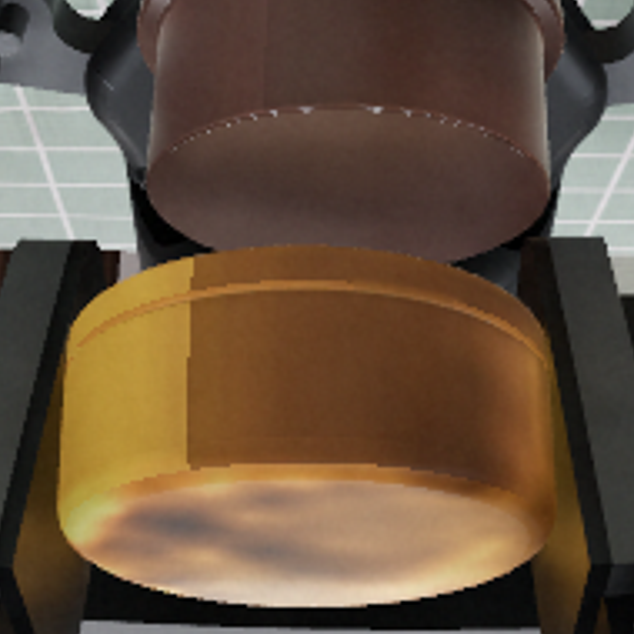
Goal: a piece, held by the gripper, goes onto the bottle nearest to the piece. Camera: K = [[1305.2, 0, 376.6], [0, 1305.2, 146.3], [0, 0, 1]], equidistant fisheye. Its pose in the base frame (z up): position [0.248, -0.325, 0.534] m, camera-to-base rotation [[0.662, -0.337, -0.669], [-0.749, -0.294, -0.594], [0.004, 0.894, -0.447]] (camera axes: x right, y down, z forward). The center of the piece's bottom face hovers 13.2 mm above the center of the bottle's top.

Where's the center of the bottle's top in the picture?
[347, 204]
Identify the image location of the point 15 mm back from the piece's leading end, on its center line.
[307, 533]
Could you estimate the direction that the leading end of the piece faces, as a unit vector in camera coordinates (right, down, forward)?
[-0.02, -0.83, 0.56]
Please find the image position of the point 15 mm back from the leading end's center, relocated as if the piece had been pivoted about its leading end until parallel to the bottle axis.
[304, 539]
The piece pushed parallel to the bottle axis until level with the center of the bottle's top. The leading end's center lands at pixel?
[309, 216]
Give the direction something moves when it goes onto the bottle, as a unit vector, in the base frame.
[0.00, 0.00, -1.00]
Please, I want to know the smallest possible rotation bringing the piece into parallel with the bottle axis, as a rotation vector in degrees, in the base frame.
[4, -6, 0]
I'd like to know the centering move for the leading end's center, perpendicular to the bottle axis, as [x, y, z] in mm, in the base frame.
[4.2, -0.7, 0.0]
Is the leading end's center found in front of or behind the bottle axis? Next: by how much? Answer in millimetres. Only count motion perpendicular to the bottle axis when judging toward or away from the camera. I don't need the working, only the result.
behind, 3 mm
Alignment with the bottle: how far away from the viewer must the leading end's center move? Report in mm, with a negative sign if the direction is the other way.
-3
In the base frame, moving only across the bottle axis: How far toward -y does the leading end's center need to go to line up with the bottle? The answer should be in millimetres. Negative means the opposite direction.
1
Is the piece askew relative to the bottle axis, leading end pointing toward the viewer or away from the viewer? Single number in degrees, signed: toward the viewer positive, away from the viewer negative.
-8
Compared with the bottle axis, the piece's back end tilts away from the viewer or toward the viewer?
toward
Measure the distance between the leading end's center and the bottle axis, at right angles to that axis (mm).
4 mm
